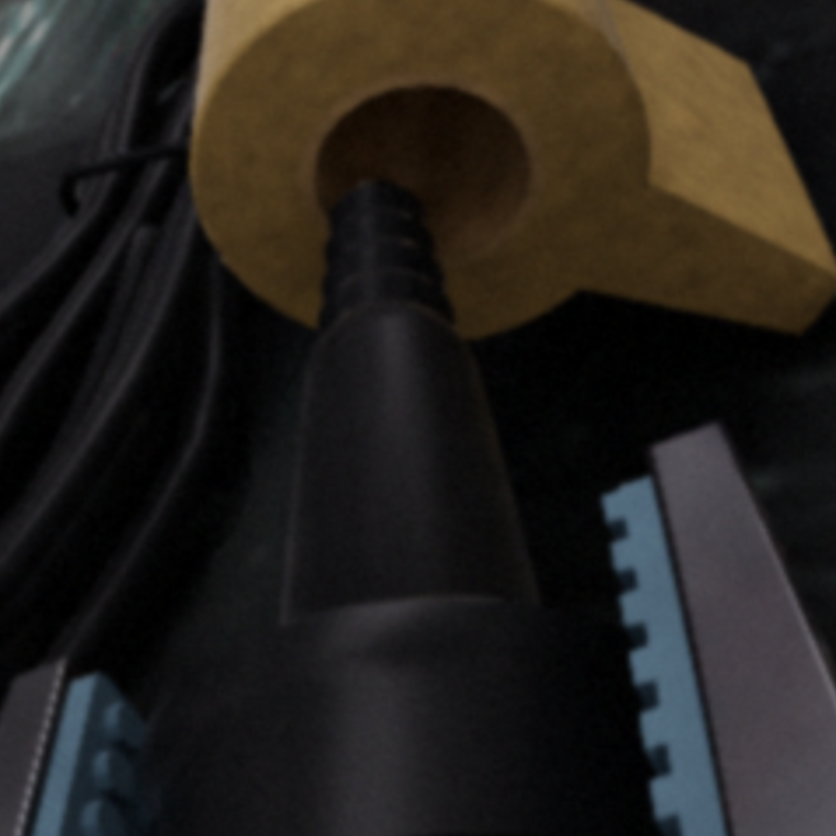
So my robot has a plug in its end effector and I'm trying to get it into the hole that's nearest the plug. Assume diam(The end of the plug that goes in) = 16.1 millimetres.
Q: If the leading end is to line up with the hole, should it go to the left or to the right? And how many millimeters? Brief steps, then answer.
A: Leading end at [375, 198], hole at [422, 177]
Gap along the axis ≈ 2.7 mm
Pushed straight in, it lands at [374, 180]
Its miss has a component of 48.4 px to the left
Scale that way ≈ 11.53 px/mm
Offset = 48.4 / 11.53 = 4.2 mm
Answer: 4.2 mm right
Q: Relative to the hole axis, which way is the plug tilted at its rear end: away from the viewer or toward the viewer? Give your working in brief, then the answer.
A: Leading end at [375, 198]
50 mm back along its center line: [417, 722]
If it were straight, that would be at [404, 693]
The difference has a component of 32.0 px away from the viewer
At about 8.87 px/mm, that's 32.0 / 8.87 = 3.6 mm
Its rear end leans asin(3.6 / 50) = 4° that way, so its leading end points toward the viewer
Answer: away
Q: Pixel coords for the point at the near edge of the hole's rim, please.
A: [415, 85]
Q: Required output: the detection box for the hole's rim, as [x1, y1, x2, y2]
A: [313, 84, 531, 262]
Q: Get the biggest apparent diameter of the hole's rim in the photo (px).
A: 218
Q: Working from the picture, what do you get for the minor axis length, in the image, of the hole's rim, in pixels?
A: 176
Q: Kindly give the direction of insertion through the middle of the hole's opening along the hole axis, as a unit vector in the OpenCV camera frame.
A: [0.01, -0.71, 0.70]
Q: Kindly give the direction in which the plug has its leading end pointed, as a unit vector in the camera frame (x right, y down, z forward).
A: [-0.01, -0.76, 0.65]
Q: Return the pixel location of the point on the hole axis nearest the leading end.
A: [424, 195]
